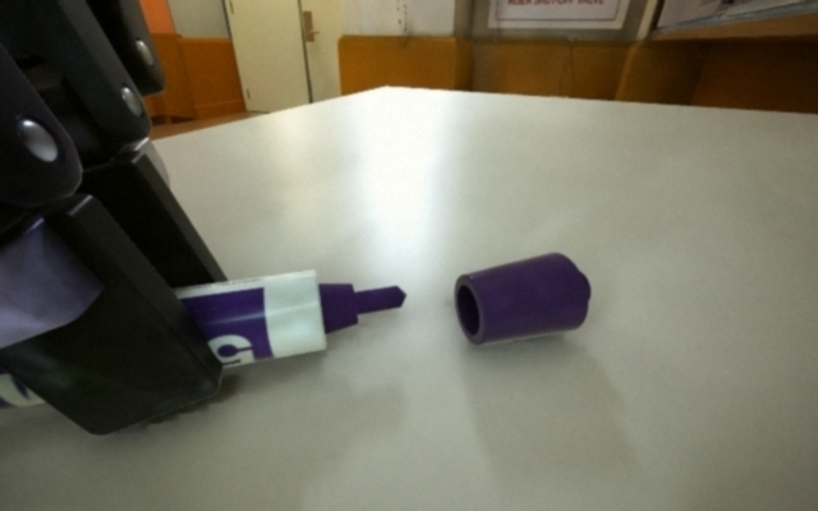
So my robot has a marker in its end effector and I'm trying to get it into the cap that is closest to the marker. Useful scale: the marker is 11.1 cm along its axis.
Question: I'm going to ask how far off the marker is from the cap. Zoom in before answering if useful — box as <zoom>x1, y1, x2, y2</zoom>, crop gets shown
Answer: <zoom>230, 160, 500, 430</zoom>
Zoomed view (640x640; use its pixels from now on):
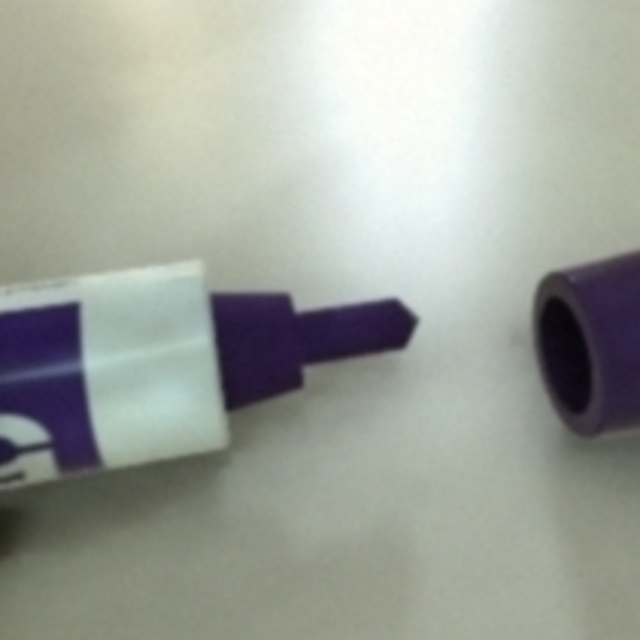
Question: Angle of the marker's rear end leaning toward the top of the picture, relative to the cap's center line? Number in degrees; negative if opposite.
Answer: 1
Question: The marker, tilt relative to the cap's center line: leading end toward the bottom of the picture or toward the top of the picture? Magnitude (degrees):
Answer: down, 1°
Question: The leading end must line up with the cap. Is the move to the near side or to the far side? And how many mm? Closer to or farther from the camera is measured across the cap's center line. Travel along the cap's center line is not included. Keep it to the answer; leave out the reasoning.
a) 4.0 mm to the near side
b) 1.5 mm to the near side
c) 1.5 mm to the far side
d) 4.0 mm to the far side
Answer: a
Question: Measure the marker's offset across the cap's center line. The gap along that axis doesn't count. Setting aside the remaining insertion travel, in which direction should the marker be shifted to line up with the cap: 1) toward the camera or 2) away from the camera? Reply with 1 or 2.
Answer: 1
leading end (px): [420, 319]
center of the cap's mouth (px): [564, 355]
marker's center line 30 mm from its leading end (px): [87, 373]
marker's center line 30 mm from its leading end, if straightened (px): [88, 380]
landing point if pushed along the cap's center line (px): [536, 298]
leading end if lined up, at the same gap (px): [442, 380]
